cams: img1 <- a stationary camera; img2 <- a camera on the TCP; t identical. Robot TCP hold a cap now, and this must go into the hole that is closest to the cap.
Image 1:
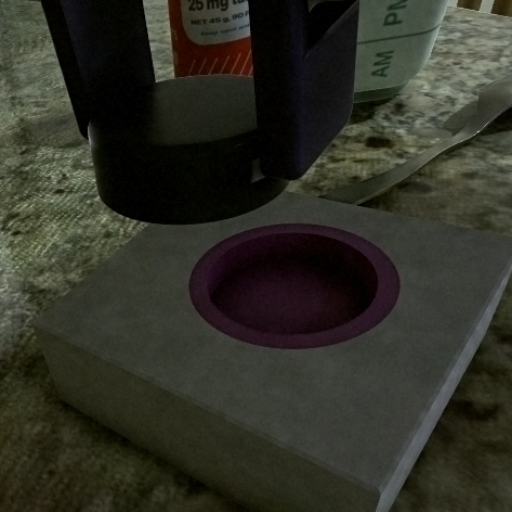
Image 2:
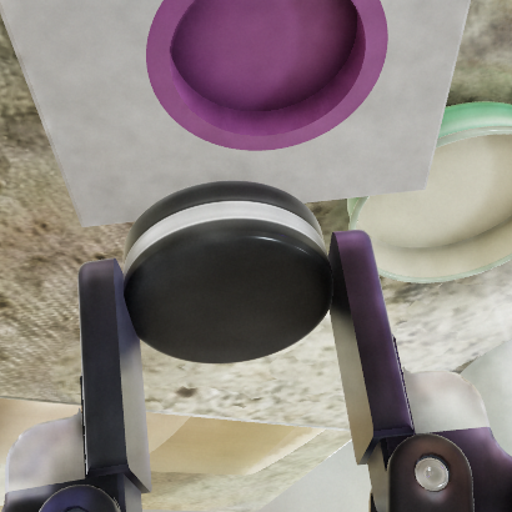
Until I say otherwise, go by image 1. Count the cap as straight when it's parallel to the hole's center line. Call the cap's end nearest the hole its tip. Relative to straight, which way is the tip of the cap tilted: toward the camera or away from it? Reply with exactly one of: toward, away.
toward
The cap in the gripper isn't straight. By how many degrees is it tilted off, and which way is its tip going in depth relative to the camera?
3°, tip toward the camera
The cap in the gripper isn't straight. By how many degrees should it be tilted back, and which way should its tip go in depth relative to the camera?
3°, tip away from the camera
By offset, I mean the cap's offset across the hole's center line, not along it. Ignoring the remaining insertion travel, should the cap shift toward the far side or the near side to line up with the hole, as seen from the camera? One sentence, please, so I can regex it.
It should shift toward the far side.
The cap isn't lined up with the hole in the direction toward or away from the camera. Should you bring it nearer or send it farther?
Farther
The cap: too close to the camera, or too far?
Too close
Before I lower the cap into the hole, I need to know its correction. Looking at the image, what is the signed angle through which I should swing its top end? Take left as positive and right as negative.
2°
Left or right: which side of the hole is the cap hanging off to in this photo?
left
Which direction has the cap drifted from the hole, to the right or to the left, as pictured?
It has drifted to the left.
